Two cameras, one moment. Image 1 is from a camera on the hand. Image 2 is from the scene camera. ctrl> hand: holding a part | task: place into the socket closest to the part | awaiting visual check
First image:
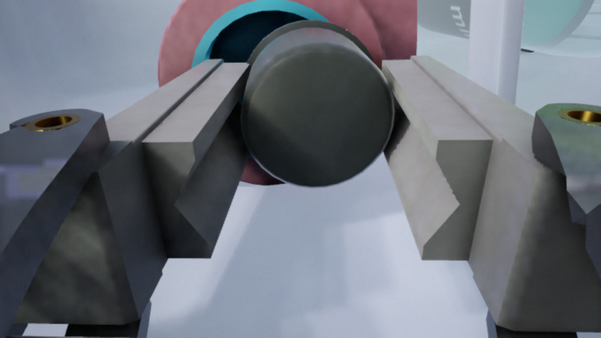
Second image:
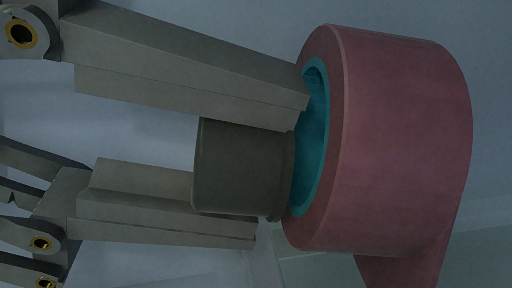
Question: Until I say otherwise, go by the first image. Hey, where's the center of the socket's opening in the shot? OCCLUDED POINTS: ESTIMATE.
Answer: (274, 88)
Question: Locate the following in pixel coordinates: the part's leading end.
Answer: (310, 91)
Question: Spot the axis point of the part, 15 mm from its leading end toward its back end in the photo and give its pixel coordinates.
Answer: (314, 108)
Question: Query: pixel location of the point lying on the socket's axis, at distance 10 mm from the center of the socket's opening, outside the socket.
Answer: (273, 98)
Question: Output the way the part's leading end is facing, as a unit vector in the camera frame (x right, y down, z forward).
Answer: [-0.06, -0.46, 0.89]
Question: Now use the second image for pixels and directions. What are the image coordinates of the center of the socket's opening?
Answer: (301, 136)
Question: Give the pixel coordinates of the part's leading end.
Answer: (279, 161)
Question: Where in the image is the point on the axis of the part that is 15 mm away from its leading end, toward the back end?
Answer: (232, 157)
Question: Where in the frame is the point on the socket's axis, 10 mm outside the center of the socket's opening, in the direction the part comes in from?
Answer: (269, 133)
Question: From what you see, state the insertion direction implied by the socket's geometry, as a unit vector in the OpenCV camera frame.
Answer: [0.98, 0.11, 0.14]
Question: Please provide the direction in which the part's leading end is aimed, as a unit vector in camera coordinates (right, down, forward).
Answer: [0.99, 0.10, 0.13]
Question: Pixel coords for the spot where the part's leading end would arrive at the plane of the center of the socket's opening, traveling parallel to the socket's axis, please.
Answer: (293, 163)
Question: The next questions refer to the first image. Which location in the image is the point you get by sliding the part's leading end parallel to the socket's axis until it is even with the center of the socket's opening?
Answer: (308, 86)
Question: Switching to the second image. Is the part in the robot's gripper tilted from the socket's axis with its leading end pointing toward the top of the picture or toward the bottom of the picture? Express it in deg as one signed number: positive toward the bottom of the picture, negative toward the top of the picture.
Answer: 0
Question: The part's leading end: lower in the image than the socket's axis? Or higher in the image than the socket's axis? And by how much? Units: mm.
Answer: lower, 8.5 mm
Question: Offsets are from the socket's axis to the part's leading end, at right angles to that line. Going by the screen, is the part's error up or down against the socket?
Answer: The error is down on the screen.
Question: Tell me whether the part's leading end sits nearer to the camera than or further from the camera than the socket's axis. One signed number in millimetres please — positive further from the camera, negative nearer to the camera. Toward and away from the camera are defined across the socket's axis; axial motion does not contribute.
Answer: 5.4
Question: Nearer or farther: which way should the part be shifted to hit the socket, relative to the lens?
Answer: Nearer
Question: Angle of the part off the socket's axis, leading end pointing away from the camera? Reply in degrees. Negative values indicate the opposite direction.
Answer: 0
